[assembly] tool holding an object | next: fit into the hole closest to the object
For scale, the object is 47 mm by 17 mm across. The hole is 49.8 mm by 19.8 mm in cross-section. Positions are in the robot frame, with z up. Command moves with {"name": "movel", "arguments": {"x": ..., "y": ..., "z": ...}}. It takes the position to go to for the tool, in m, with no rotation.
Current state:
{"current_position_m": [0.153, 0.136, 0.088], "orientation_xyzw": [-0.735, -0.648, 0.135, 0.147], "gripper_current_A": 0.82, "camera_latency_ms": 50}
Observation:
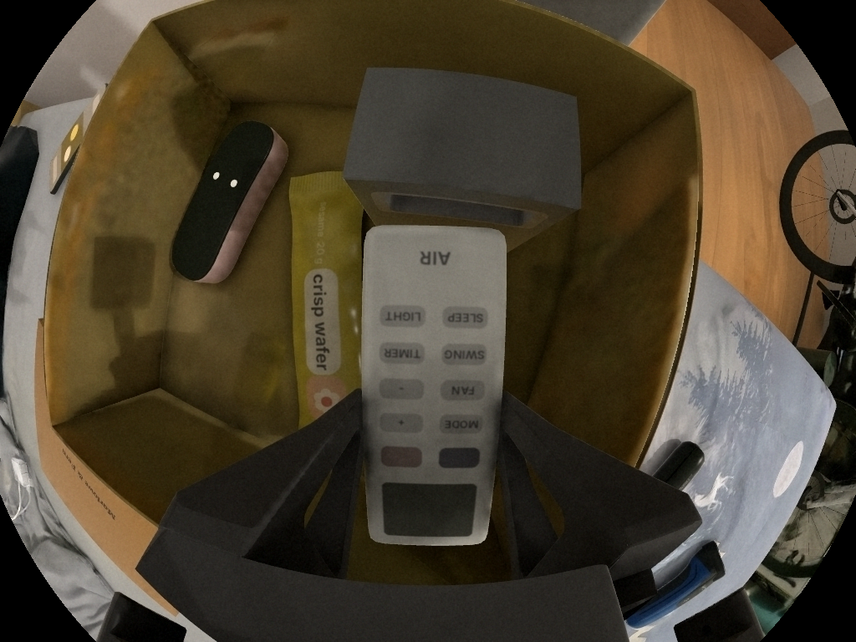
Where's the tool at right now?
[0.153, 0.136, 0.088]
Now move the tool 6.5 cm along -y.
{"name": "movel", "arguments": {"x": 0.153, "y": 0.071, "z": 0.088}}
